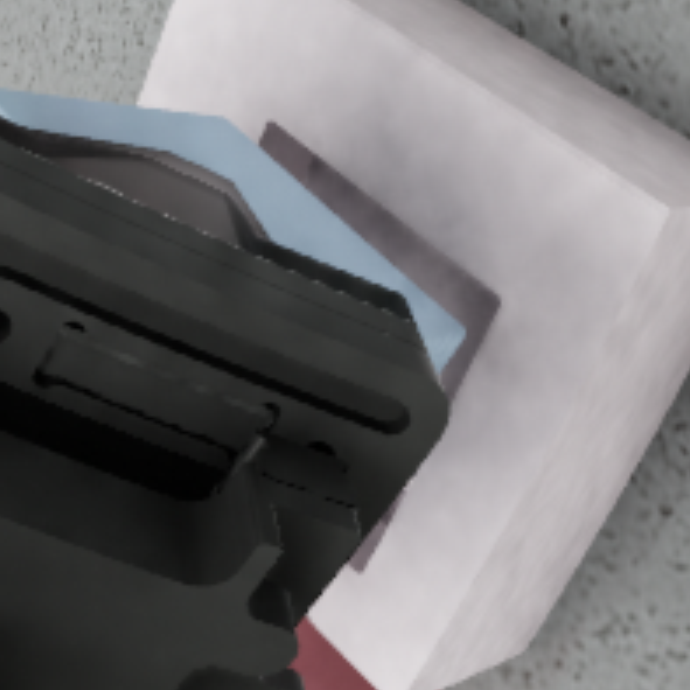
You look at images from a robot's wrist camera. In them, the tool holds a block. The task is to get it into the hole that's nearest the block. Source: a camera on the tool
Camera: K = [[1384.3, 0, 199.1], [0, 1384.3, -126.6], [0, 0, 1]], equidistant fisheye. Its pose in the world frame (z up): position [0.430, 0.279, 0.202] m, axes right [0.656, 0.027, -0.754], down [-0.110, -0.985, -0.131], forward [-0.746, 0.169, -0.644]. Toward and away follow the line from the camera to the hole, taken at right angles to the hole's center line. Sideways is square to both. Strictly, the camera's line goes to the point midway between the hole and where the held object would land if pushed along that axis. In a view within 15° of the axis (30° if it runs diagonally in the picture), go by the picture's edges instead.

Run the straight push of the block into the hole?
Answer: Not yet. Swing the block's back end 11° away from the camera, pivoting on its leading end. Turn it 5° counterclockwise, as seen from its back end. Then guide it straight in.
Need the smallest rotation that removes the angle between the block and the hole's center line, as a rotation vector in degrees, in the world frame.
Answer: [4, -10, 0]
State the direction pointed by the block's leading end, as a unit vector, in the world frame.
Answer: [-0.17, -0.06, -0.98]
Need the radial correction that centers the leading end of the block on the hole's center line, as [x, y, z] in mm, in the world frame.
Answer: [0.0, 0.0, 0.0]
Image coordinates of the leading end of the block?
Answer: (252,354)
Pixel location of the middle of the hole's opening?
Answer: (314,345)
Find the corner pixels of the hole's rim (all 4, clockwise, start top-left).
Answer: (268,117), (503,299), (360,577), (164,377)
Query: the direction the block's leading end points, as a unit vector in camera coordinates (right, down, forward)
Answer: [0.63, 0.21, 0.75]
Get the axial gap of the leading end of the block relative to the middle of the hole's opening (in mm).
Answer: 14.1 mm
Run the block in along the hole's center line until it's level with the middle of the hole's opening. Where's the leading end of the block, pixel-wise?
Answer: (314,345)
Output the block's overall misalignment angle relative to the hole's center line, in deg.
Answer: 11°
